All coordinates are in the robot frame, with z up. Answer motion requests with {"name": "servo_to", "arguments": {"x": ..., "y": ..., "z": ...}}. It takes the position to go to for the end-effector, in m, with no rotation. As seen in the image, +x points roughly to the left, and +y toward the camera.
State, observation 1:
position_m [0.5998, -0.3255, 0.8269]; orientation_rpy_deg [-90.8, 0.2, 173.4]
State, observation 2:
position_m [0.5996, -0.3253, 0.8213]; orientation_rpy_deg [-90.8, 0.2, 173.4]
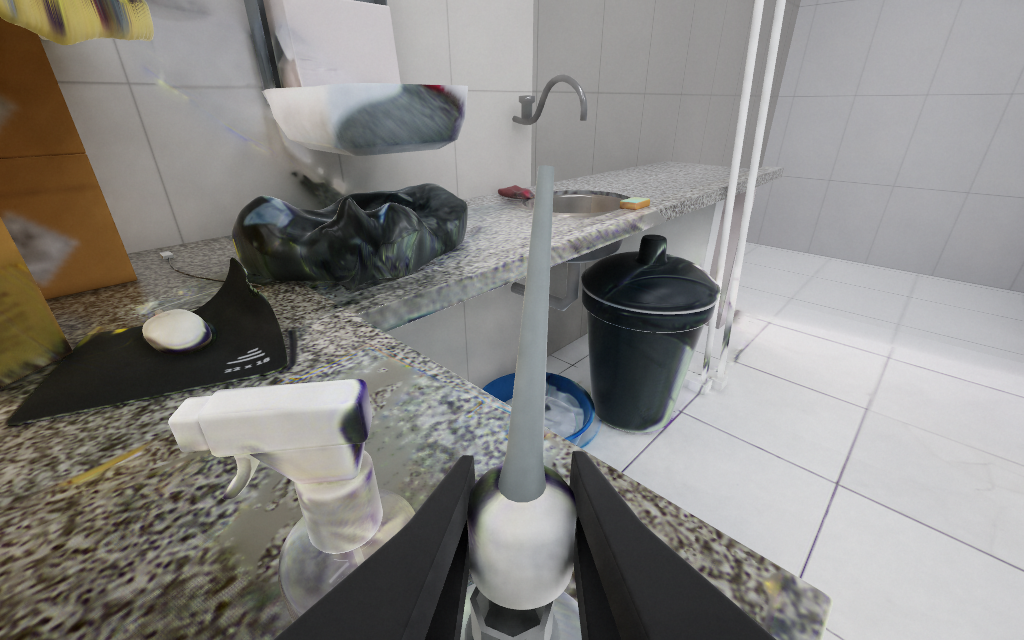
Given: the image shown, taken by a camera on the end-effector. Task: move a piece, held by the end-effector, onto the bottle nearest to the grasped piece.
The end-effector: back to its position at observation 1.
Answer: {"name": "servo_to", "arguments": {"x": 0.5998, "y": -0.3255, "z": 0.8269}}
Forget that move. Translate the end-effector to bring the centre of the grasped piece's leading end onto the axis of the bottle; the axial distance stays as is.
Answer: {"name": "servo_to", "arguments": {"x": 0.6023, "y": -0.3202, "z": 0.8213}}
